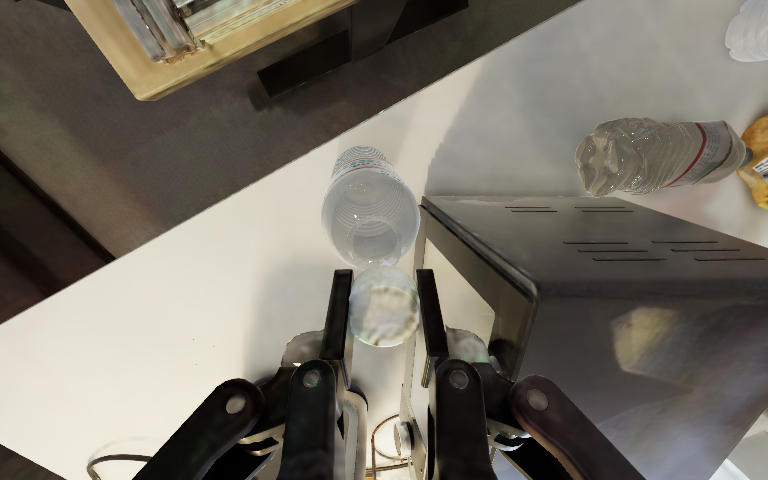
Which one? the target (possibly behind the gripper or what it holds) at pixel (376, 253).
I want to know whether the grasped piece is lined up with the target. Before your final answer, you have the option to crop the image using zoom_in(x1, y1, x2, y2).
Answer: zoom_in(320, 190, 460, 330)
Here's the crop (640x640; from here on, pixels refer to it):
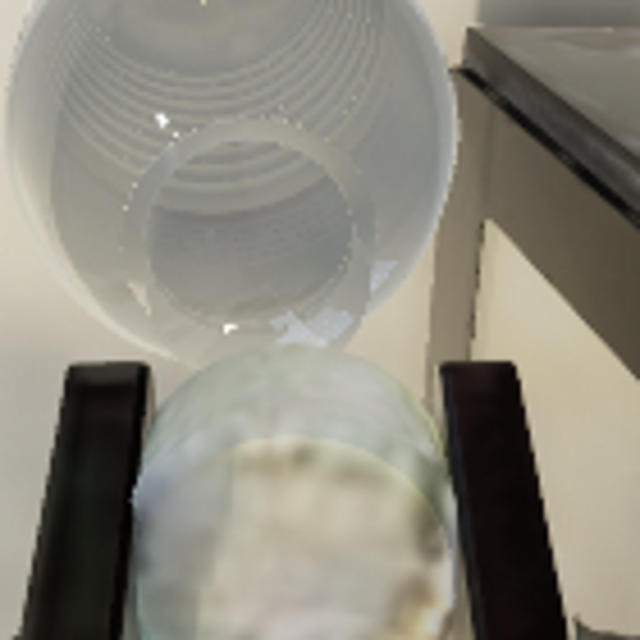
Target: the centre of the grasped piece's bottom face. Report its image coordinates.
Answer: [291, 489]
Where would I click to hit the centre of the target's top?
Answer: [259, 292]
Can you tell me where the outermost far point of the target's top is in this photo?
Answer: [276, 387]
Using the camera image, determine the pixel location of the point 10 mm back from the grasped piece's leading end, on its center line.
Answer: [292, 551]
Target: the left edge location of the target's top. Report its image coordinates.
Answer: [148, 312]
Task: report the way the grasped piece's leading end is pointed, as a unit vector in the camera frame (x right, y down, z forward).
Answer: [-0.01, -0.30, 0.95]
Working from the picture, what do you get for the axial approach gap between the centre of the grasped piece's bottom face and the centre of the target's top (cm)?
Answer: 3.39
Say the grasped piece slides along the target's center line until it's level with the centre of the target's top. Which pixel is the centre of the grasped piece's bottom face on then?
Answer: [259, 308]
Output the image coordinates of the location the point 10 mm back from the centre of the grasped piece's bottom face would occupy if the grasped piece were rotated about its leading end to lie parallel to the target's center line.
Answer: [304, 563]
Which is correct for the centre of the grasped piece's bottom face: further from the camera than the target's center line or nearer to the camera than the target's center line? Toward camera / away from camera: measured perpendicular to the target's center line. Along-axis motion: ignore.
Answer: Further
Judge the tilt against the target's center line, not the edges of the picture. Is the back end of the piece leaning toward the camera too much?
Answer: Yes
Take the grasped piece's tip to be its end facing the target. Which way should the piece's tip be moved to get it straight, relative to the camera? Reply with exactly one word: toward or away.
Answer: toward
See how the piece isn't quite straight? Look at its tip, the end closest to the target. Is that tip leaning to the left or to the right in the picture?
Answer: Right
